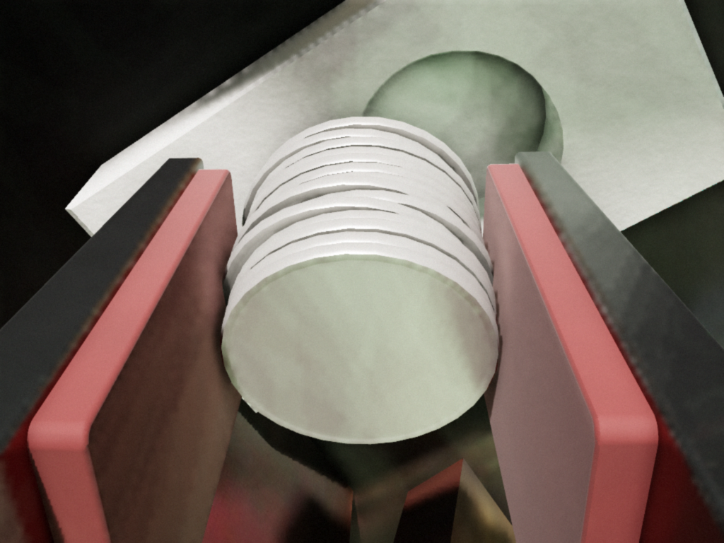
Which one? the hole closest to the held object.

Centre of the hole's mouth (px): (458, 153)
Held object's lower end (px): (362, 217)
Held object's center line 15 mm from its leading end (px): (358, 311)
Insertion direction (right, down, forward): [0.03, -0.52, 0.86]
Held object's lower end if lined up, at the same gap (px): (474, 223)
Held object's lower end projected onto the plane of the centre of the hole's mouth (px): (366, 148)
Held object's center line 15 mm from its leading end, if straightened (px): (358, 290)
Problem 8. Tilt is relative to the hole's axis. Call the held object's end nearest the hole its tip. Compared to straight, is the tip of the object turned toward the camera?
Yes
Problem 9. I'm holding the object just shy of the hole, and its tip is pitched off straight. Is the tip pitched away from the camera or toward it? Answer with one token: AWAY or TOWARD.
TOWARD
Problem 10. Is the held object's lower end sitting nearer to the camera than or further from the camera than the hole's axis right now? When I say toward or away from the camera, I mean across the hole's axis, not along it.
Nearer
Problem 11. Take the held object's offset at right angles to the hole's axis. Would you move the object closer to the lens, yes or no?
No
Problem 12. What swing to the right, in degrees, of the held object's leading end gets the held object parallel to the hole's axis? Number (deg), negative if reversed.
-0.8
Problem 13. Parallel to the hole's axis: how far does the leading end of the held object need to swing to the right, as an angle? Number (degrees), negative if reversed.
-0.8
